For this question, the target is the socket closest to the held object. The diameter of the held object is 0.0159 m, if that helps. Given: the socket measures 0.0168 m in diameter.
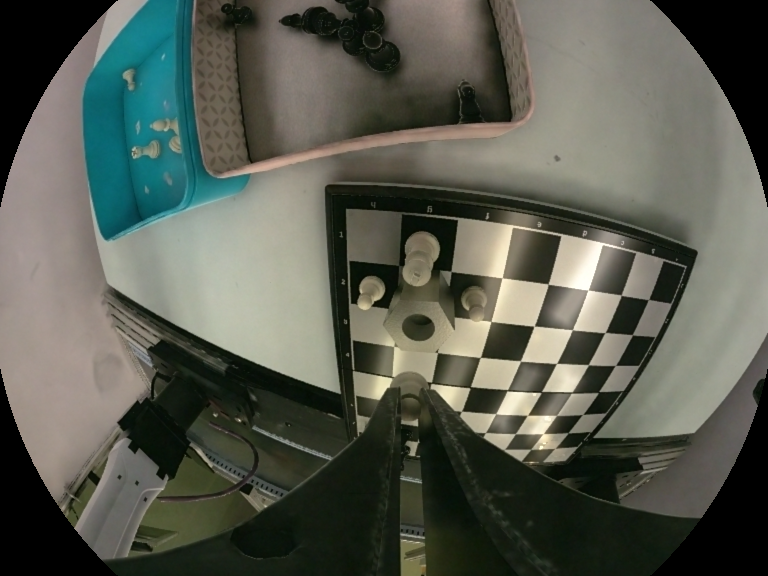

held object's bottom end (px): [409, 388]
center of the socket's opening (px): [418, 328]
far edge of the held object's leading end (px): [406, 406]
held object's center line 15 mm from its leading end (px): [409, 403]
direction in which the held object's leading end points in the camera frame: [0.09, 0.00, 1.00]
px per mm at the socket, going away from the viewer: 1.6
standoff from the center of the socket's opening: 36.6 mm
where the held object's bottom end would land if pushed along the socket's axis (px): [418, 335]
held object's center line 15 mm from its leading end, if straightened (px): [403, 418]
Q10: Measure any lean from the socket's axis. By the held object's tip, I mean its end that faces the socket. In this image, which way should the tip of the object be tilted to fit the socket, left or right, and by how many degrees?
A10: Right, 4 degrees
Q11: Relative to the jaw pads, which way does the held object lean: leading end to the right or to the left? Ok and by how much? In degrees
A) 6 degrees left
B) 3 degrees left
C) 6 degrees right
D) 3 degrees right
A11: D
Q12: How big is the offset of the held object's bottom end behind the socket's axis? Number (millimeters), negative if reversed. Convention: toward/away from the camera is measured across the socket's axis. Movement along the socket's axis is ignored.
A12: +4.8
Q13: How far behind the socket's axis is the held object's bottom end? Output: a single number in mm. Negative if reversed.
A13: +4.8
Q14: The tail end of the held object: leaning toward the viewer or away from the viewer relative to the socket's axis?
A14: toward
